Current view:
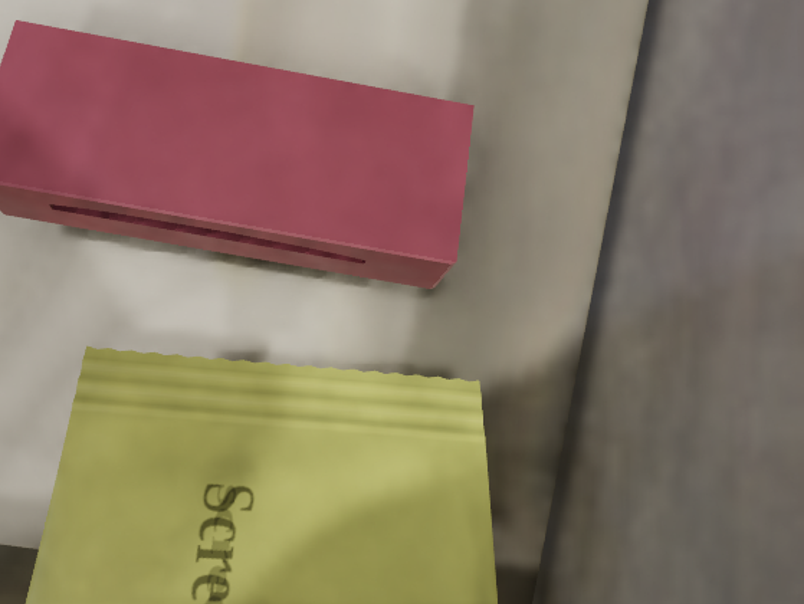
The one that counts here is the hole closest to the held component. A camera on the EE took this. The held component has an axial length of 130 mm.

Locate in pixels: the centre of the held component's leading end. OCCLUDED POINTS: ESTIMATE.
(286, 362)

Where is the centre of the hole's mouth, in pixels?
(209, 232)

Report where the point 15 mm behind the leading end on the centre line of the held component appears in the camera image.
(276, 465)

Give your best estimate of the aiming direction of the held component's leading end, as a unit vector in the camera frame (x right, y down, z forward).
[0.05, -0.88, 0.48]

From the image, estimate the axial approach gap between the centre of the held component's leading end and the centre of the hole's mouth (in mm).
26.5

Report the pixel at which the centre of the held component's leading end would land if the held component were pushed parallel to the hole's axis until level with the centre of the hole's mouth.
(316, 196)

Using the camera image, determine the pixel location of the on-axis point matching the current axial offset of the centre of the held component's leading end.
(179, 367)

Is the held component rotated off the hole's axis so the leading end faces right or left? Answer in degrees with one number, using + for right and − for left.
-3.4

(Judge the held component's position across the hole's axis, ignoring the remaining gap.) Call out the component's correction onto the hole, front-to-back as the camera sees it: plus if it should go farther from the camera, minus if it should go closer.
+29.8 mm

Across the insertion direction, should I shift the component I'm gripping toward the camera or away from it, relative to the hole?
I should shift it away from the camera.

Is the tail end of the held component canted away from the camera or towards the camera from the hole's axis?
towards

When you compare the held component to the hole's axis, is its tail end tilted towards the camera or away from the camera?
towards
